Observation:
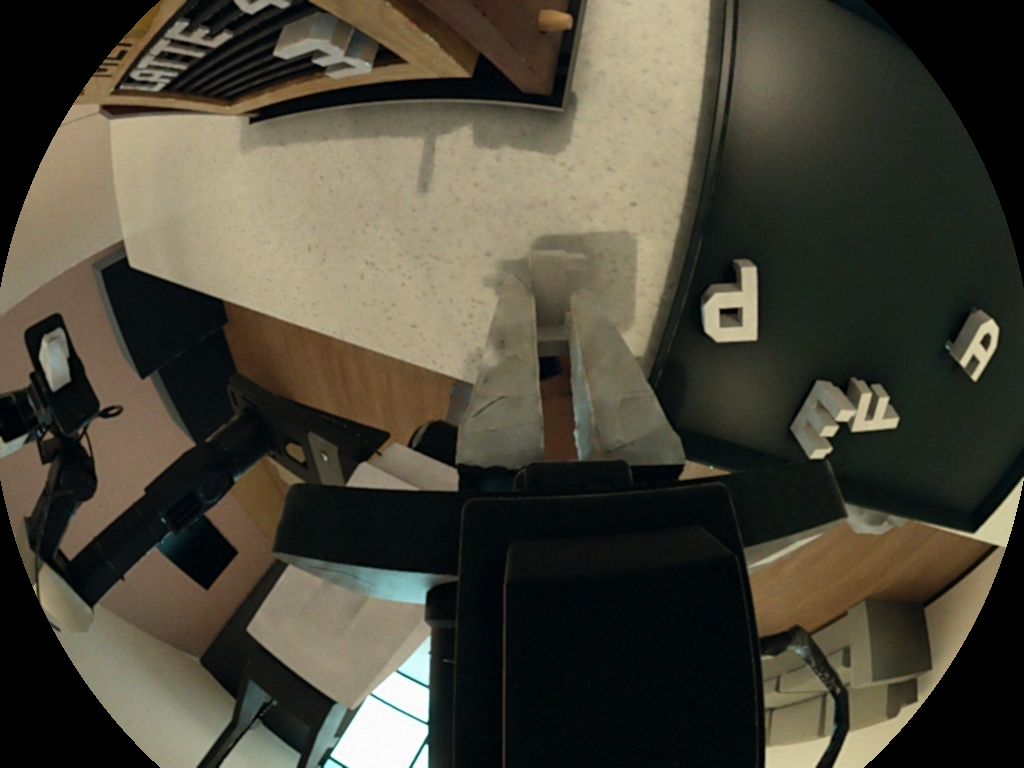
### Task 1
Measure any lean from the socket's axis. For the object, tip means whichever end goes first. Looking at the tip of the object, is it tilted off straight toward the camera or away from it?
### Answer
Away

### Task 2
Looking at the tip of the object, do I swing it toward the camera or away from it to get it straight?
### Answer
Toward

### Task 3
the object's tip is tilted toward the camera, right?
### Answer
no

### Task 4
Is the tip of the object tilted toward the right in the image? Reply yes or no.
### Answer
no

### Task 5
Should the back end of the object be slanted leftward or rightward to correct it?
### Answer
It should be slanted leftward.

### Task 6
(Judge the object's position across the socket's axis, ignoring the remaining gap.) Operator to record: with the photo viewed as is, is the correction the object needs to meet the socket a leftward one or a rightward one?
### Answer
Leftward

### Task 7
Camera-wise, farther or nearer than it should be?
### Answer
Farther
